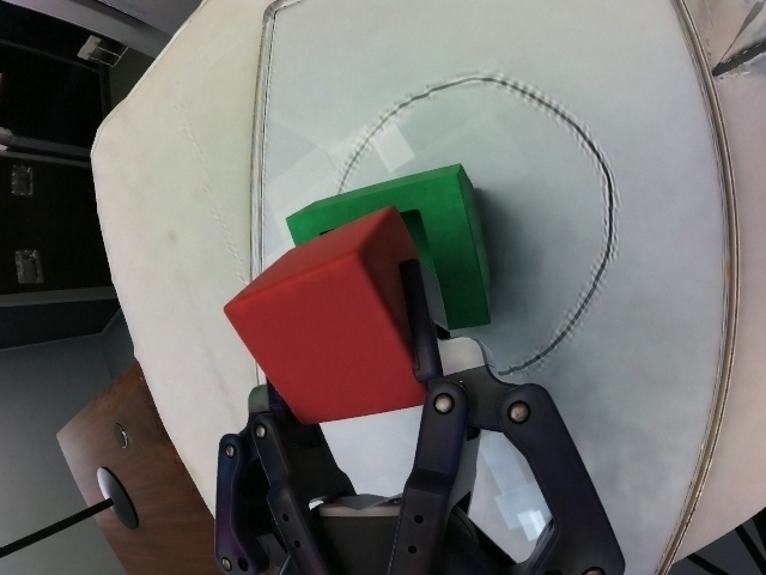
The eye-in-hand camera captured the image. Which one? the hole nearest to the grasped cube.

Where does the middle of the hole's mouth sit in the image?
x=381, y=271

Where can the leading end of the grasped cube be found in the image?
x=366, y=283

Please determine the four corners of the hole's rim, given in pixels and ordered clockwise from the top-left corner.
x=318, y=232, x=419, y=208, x=445, y=309, x=351, y=323

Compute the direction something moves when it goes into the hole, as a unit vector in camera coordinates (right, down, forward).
[0.23, -0.43, 0.87]

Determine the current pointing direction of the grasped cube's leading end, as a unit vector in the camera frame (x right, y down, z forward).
[0.21, -0.44, 0.87]

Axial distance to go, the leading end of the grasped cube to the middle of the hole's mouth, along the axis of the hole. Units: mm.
32.4 mm

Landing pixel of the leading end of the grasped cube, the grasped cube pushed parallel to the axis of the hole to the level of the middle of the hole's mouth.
x=384, y=254

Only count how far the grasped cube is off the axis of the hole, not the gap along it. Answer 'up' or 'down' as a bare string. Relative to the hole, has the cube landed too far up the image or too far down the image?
up

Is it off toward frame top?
Yes

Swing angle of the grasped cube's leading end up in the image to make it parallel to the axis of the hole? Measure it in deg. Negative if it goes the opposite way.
-1

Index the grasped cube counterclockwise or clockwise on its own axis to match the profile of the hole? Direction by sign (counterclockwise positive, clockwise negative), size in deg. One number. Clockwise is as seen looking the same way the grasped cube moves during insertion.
-9

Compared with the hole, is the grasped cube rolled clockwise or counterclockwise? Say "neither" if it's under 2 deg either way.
counterclockwise
